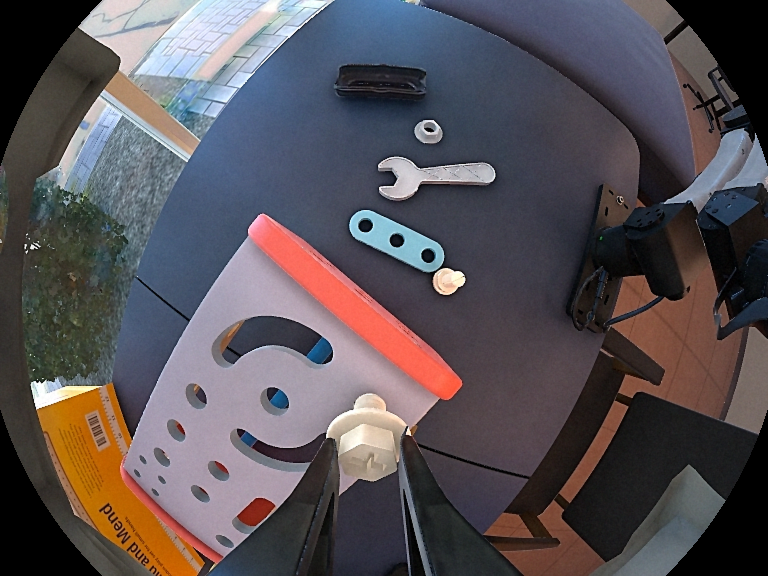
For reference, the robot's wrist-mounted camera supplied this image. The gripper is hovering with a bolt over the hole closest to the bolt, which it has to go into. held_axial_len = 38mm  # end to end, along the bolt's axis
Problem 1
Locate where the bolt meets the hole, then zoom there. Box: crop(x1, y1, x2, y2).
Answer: crop(310, 360, 440, 490)
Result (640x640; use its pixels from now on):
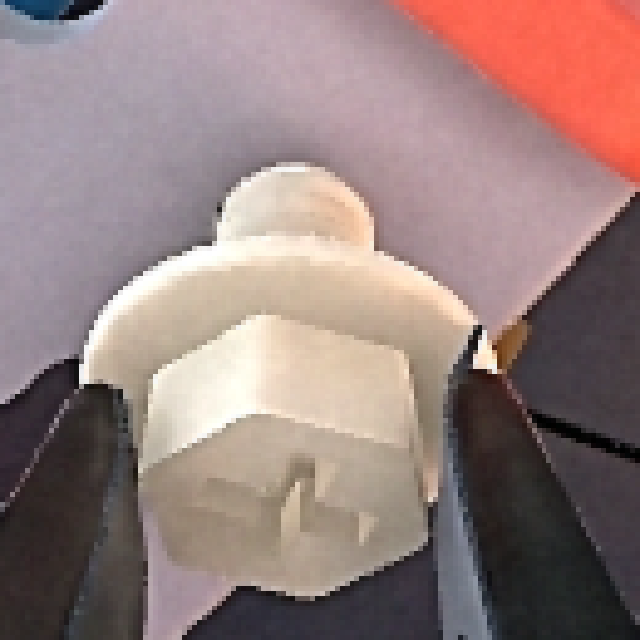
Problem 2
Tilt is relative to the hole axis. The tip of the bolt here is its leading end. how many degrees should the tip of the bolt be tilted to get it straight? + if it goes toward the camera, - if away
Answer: -14.4°
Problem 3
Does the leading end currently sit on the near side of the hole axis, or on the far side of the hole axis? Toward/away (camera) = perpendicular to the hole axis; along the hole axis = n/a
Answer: near side
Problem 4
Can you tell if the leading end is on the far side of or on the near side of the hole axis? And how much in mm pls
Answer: 3.7 mm to the near side
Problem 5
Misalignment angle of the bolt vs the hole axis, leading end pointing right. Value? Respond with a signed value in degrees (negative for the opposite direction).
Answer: -1.3
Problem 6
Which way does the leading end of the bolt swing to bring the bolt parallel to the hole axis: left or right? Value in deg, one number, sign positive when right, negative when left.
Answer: 1.3
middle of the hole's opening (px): (290, 240)
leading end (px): (292, 213)
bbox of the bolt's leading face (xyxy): [224, 159, 360, 265]
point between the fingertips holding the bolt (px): (290, 425)
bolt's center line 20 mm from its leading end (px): (286, 353)
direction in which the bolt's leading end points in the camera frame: [-0.02, -0.22, 0.97]
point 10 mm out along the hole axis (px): (286, 283)
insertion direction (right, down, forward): [-0.02, 0.03, 1.00]
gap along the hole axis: 2.0 mm
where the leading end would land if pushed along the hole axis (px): (292, 205)
